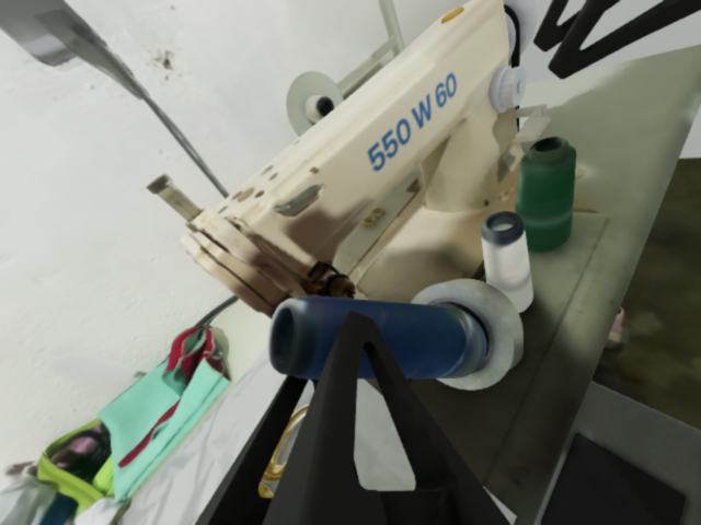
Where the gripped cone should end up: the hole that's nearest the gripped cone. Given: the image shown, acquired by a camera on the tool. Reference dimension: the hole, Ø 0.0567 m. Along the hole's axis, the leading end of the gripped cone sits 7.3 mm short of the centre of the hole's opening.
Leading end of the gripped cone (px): (456, 341)
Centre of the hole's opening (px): (451, 335)
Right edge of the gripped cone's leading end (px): (486, 349)
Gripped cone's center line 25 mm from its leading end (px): (438, 340)
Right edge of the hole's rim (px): (489, 344)
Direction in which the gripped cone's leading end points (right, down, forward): [0.77, 0.21, 0.60]
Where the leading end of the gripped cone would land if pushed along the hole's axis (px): (459, 338)
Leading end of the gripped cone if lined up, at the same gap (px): (447, 337)
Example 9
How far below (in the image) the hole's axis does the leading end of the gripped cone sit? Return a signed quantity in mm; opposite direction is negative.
1.1
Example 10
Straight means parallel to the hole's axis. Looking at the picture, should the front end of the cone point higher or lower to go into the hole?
higher
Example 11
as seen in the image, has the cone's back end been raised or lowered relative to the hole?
it's been raised.
